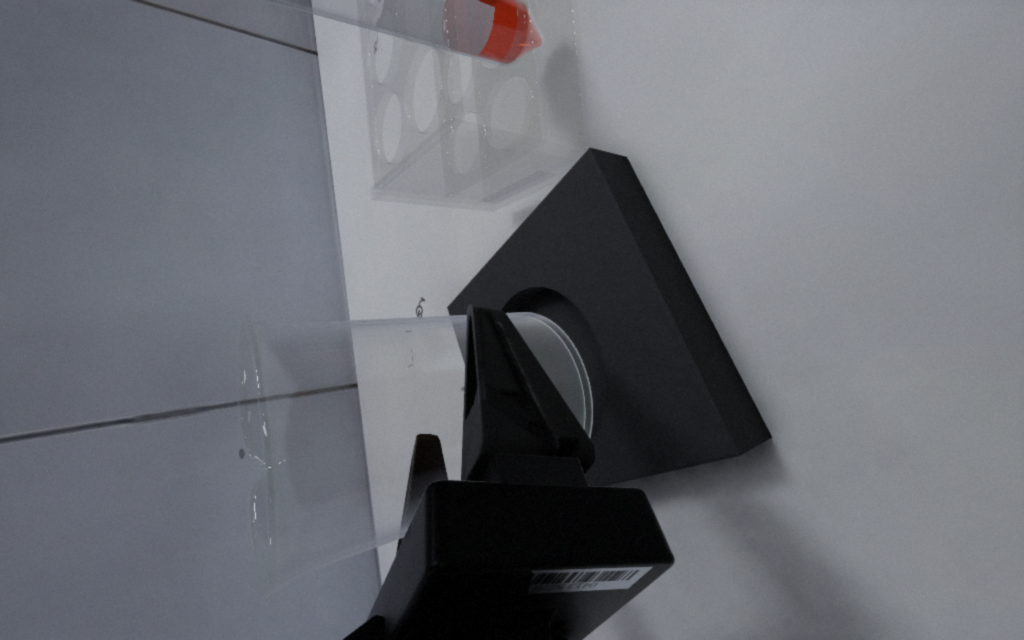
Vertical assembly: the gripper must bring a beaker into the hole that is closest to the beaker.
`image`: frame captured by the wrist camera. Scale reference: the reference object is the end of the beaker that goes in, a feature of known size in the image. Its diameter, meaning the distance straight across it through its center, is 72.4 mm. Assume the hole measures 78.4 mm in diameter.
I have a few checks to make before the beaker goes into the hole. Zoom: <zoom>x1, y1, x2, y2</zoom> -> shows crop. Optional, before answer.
<zoom>130, 70, 700, 640</zoom>
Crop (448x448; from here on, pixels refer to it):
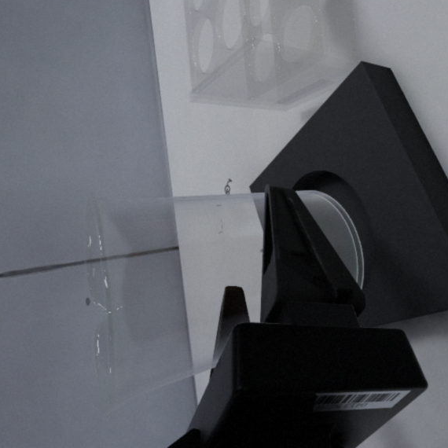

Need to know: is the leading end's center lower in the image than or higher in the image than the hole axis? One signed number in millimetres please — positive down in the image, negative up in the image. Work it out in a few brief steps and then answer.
Leading end at (318, 254), hole at (321, 237)
Gap along the axis ≈ 8.2 mm
Pushed straight in, it lands at (329, 252)
Its miss has a component of 16.1 px down in the image
Scale that way ≈ 1.75 px/mm
Offset = 16.1 / 1.75 = 9.2 mm
So: 9.2

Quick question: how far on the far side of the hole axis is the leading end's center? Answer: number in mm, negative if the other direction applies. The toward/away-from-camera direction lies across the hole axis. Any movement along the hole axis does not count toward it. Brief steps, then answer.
Leading end at (318, 254), hole at (321, 237)
Gap along the axis ≈ 8.2 mm
Pushed straight in, it lands at (329, 252)
Its miss has a component of 4.6 px closer to the camera
Scale that way ≈ 1.12 px/mm
Offset = 4.6 / 1.12 = 4.1 mm
So: -4.1

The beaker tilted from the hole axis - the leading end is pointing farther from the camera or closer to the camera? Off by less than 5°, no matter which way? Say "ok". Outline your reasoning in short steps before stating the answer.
If it were straight, the beaker would be seen about 51° from end-on
It's seen about 52° from end-on
Its back end leans 52 - 51 = 1° farther from the camera, so its leading end points closer to the camera
So: ok

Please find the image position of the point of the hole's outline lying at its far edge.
(285, 246)

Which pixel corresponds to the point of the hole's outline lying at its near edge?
(371, 225)

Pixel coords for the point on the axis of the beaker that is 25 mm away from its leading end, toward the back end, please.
(281, 262)

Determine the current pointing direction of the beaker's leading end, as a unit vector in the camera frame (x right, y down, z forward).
[0.80, -0.05, 0.59]
